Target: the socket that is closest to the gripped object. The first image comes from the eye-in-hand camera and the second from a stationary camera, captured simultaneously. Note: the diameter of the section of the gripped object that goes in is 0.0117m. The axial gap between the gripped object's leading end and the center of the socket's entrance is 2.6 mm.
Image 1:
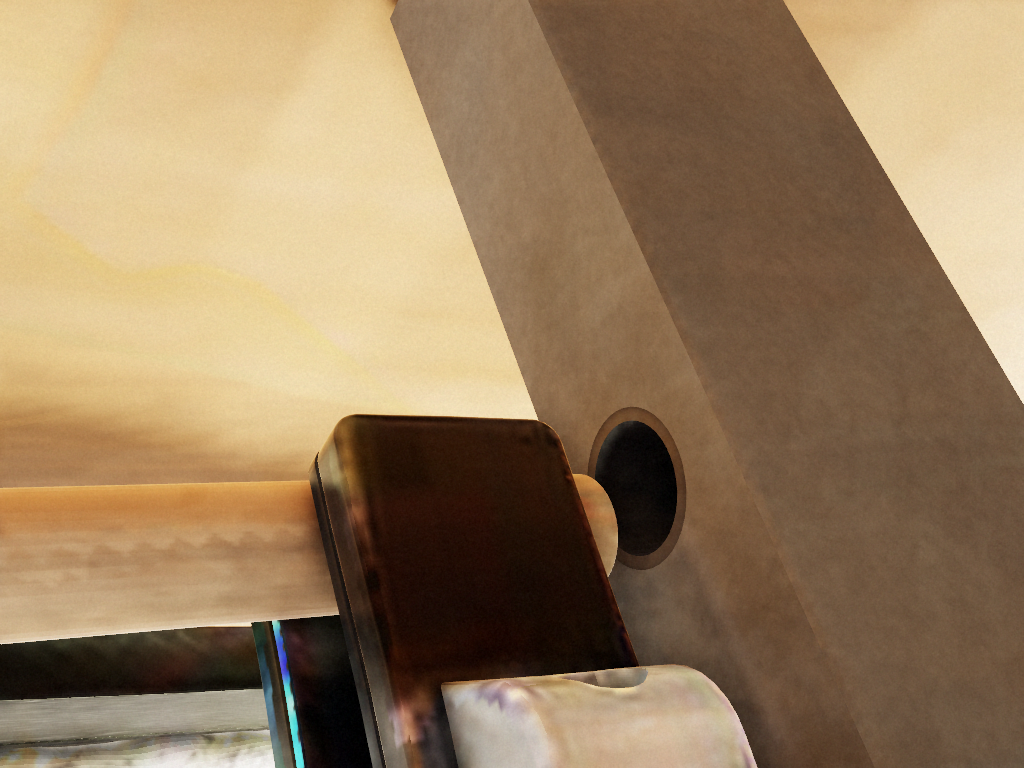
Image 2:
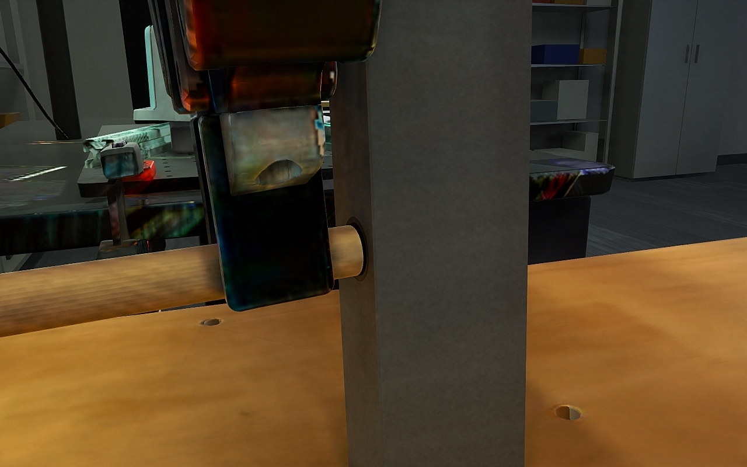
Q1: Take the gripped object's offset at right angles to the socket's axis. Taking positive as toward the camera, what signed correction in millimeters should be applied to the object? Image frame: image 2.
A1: -6.3 mm

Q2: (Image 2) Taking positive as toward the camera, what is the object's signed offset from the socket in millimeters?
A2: +6.3 mm

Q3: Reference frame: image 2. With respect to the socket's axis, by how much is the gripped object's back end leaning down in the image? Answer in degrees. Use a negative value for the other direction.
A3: +1

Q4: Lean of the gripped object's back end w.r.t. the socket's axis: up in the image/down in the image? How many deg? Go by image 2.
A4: Down, 1°

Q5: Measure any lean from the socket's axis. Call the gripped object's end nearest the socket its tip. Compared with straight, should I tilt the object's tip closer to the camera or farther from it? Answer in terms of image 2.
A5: Farther from the camera.

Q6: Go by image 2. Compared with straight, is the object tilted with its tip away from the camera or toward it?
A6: It's tilted with its tip toward the camera.

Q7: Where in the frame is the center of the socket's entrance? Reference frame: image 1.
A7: (634, 488)

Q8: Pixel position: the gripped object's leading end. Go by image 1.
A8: (586, 532)

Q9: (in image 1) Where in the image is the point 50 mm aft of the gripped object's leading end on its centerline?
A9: (52, 560)

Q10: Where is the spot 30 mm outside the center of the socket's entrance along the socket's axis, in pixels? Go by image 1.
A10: (346, 508)

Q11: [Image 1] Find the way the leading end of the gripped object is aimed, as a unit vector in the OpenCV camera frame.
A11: [0.85, 0.02, 0.53]

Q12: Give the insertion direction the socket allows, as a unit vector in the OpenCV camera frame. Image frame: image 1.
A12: [0.85, -0.01, 0.52]

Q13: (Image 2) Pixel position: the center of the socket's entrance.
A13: (356, 249)

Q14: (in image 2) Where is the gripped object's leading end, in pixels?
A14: (355, 250)

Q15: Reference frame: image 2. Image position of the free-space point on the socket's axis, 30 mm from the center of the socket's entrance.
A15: (229, 266)

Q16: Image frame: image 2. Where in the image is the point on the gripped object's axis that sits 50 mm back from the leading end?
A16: (117, 288)

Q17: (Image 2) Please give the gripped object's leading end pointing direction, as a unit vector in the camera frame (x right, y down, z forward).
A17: [0.92, -0.14, 0.36]

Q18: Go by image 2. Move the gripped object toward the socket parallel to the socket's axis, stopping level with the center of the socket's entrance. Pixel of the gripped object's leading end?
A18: (365, 248)

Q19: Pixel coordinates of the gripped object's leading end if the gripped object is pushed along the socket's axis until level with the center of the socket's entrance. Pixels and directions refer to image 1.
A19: (607, 530)
